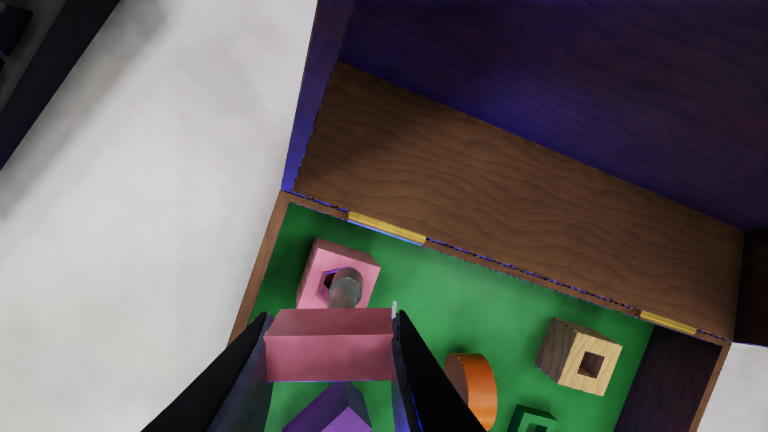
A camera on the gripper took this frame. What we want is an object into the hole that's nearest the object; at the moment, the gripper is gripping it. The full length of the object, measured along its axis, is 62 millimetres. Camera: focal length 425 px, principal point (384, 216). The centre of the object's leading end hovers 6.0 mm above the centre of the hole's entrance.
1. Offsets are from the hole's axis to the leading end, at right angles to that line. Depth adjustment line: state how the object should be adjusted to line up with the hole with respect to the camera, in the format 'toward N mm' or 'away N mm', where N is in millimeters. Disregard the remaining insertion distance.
away 3.3 mm

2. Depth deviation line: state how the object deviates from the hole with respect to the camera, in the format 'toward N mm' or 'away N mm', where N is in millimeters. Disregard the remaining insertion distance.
toward 3.3 mm

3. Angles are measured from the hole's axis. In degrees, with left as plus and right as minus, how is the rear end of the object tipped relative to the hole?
+10.0°

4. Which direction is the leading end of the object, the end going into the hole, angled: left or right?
right
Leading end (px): (348, 281)
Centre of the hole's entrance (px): (339, 289)
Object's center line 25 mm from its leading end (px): (342, 304)
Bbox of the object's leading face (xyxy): [333, 267, 363, 296]
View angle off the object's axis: 16.9°
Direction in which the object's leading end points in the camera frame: [-0.01, -0.13, 0.99]
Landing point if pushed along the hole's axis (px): (346, 277)
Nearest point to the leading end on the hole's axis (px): (340, 293)
